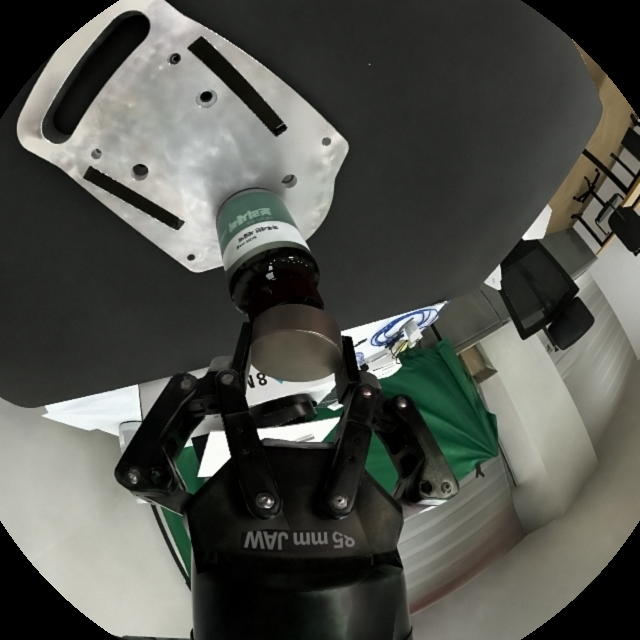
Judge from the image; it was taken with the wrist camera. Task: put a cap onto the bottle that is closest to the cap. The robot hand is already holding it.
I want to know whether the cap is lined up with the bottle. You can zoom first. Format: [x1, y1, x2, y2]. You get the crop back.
[230, 260, 380, 410]
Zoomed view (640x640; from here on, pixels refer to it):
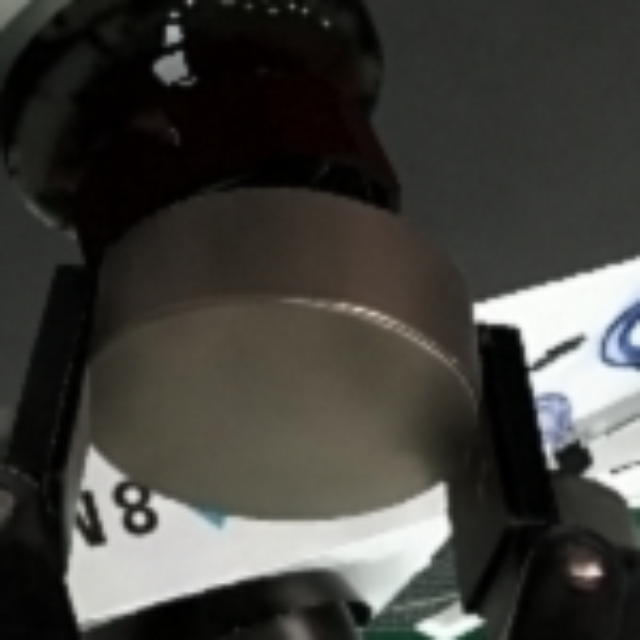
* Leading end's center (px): [282, 321]
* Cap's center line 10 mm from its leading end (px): [279, 379]
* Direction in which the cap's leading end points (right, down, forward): [-0.01, -0.75, 0.66]
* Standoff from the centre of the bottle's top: 11.9 mm
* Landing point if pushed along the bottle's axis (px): [256, 253]
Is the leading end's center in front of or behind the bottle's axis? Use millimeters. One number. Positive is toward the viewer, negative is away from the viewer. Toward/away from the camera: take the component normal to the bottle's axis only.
+0.7
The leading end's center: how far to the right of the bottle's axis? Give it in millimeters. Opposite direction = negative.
+0.7
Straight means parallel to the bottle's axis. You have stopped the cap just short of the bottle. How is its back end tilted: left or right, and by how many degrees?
Left, 19.9°
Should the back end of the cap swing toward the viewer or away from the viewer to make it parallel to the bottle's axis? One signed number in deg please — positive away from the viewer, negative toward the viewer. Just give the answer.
+15.2
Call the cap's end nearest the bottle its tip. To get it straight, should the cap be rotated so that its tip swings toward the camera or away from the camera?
Toward the camera
